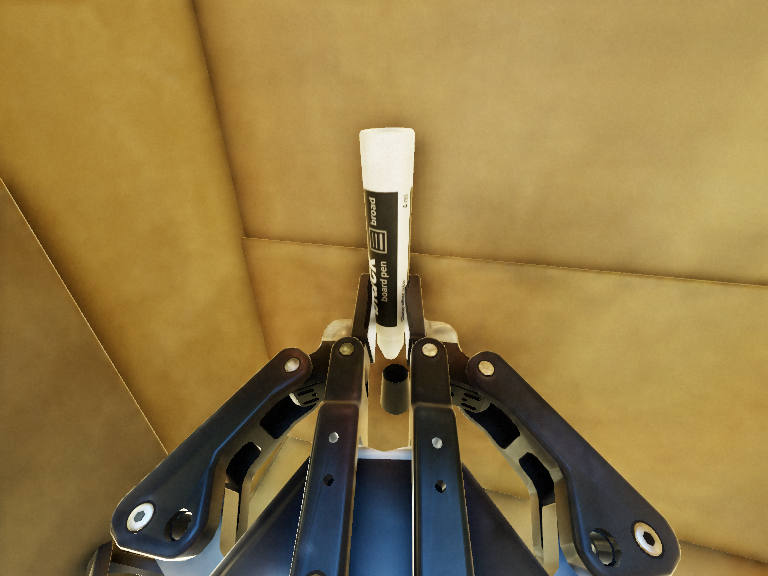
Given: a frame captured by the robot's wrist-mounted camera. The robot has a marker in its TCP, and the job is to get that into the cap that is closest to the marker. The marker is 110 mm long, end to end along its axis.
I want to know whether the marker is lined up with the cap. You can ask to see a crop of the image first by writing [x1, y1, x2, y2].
[310, 280, 450, 420]
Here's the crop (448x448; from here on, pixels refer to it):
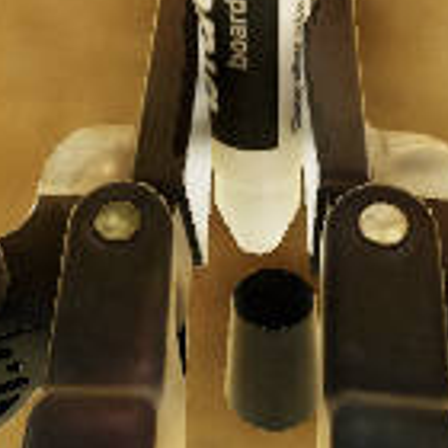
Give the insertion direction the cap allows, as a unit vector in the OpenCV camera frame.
[0.03, 0.89, 0.45]
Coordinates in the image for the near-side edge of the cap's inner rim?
(274, 330)
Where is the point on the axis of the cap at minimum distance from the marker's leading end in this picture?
(273, 244)
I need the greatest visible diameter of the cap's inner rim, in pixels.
81
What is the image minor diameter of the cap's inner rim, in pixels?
59
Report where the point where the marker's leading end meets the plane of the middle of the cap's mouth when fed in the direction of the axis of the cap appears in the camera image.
(259, 289)
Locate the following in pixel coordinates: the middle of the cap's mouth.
(273, 298)
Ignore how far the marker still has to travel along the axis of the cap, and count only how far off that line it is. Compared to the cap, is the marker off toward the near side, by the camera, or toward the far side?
Toward the far side, 2.3 mm.
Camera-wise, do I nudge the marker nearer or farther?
nearer
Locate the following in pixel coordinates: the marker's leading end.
(258, 235)
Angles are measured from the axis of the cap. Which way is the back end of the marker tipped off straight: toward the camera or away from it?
The back end is tipped toward the camera.
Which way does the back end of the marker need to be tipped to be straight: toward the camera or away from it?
The back end needs to be tipped away from the camera.
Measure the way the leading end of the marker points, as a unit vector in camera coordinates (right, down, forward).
[0.03, 0.82, 0.58]
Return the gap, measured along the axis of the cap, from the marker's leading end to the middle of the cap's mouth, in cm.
1.28
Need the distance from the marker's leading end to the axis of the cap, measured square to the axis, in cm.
0.35
